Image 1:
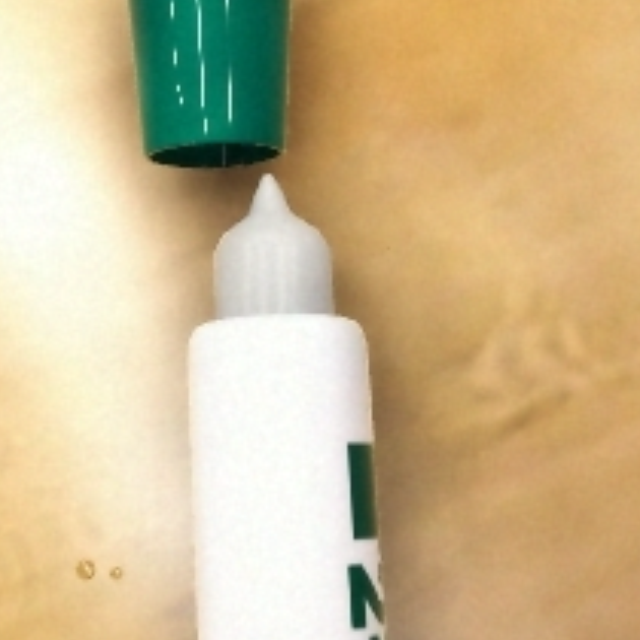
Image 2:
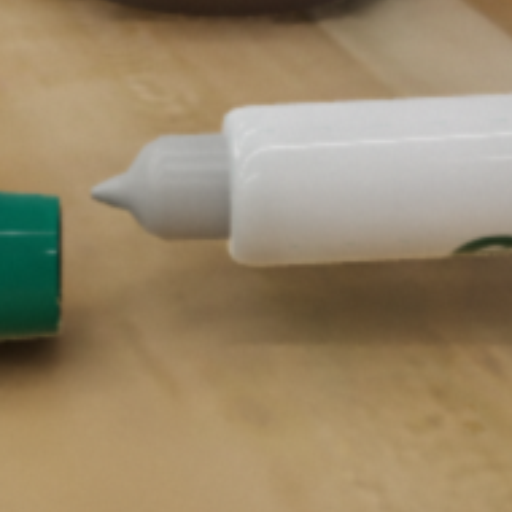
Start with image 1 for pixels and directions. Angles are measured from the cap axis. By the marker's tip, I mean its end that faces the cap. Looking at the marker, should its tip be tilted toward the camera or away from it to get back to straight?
toward

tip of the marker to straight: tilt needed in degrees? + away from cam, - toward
-3°

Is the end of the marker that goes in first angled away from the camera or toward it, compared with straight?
away

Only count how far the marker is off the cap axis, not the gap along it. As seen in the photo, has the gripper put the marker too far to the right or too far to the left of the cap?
It has put it too far to the right.

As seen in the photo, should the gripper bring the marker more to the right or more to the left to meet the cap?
It should bring it more to the left.

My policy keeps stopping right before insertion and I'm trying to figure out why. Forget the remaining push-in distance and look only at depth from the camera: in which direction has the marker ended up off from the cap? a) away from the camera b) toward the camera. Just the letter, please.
b

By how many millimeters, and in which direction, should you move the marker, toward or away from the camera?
6 mm away from the camera
